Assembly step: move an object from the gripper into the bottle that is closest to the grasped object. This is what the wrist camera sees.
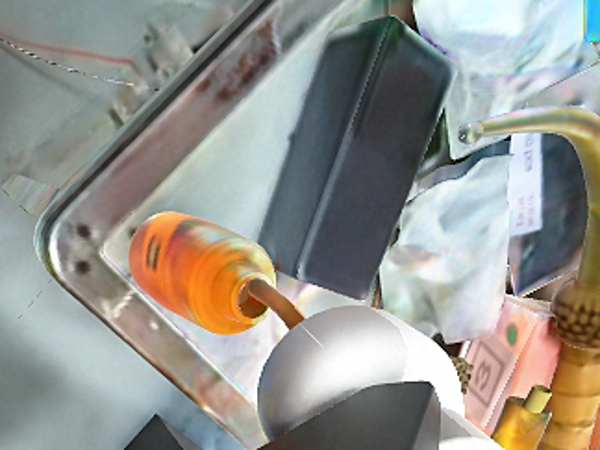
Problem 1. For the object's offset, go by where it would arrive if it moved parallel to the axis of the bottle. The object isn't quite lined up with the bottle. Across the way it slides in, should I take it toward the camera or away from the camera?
away
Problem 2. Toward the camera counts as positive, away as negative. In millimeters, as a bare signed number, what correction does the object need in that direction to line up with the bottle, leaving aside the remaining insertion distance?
-7.2
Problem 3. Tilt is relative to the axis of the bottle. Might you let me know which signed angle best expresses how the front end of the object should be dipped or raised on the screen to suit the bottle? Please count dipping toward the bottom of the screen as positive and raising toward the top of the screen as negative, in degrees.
+7°
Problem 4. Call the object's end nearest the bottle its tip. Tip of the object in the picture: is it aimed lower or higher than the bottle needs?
higher
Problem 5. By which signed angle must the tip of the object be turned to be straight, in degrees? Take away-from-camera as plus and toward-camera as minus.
-14°
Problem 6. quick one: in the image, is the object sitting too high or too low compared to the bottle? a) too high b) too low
a
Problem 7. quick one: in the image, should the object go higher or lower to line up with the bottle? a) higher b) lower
b
